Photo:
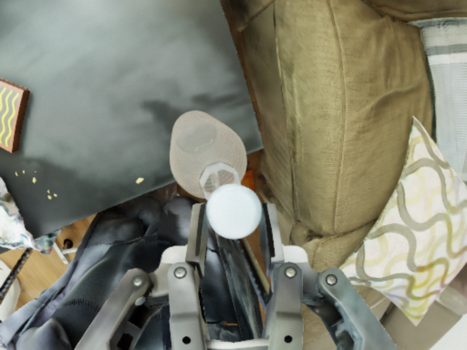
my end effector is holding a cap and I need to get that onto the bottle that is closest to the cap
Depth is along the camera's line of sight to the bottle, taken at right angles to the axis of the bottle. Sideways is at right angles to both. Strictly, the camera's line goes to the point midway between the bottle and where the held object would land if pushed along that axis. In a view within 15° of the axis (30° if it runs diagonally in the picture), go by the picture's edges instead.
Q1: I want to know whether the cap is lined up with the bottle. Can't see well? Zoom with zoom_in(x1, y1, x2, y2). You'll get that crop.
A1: zoom_in(170, 140, 280, 250)
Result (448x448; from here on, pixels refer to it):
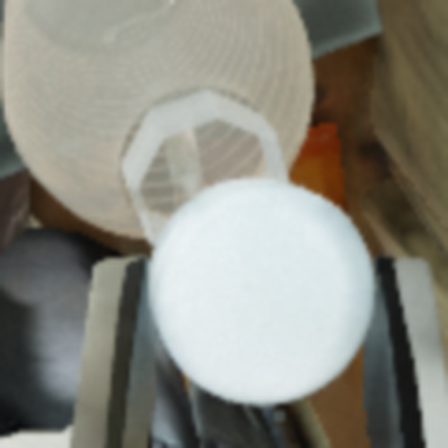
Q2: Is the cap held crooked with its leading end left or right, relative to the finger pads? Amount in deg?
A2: left, 12°
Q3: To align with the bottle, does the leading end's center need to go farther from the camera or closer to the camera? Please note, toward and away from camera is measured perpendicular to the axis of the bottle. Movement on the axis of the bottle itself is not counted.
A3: closer
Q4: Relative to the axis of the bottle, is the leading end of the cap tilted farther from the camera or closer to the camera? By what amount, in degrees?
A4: farther, 18°
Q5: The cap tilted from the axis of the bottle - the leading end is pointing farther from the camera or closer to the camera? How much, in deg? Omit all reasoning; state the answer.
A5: farther, 18°
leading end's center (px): x=250, y=281
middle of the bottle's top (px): x=211, y=189
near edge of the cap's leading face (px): x=203, y=189
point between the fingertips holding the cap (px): x=259, y=297
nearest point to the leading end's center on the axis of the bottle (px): x=223, y=214
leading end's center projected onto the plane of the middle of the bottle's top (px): x=237, y=253
